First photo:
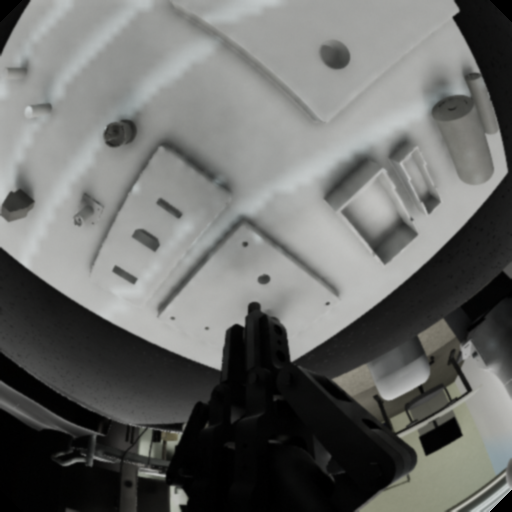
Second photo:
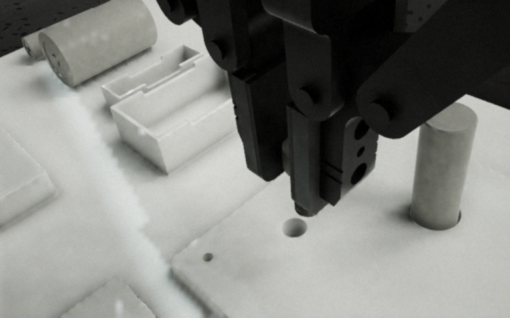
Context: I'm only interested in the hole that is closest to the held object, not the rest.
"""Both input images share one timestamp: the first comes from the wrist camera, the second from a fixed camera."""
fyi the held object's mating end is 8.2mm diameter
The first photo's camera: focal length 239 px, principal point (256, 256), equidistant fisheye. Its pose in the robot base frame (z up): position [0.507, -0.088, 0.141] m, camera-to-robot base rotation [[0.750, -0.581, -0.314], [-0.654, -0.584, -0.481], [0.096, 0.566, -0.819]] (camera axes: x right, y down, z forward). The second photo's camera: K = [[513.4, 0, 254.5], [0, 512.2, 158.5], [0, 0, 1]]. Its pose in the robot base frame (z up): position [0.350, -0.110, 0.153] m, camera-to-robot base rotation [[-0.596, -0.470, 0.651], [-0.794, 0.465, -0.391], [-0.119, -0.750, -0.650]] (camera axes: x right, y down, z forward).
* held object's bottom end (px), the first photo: (254, 305)
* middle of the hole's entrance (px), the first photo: (263, 279)
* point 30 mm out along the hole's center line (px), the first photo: (269, 311)
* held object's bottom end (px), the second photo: (307, 207)
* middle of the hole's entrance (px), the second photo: (294, 227)
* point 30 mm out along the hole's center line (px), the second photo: (287, 165)
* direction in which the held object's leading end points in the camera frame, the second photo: [0.11, 0.68, 0.72]
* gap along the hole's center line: 19.0 mm
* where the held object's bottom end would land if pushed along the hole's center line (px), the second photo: (310, 245)
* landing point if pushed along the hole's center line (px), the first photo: (251, 286)
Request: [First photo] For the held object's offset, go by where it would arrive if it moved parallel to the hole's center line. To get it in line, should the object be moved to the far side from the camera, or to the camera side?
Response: To the camera side, 4.7 mm.
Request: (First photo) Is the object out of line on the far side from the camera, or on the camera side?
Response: On the far side from the camera, 4.7 mm.
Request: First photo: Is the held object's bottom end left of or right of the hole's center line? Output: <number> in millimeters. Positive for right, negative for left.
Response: -9.2
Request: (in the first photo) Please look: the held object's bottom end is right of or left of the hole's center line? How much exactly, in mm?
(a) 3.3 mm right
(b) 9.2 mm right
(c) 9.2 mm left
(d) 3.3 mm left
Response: c
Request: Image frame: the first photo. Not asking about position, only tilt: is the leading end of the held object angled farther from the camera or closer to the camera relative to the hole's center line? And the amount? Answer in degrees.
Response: closer, 0.2°
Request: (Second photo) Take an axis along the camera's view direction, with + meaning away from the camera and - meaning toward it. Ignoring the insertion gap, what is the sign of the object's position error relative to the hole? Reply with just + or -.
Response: -
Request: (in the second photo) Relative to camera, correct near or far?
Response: Far
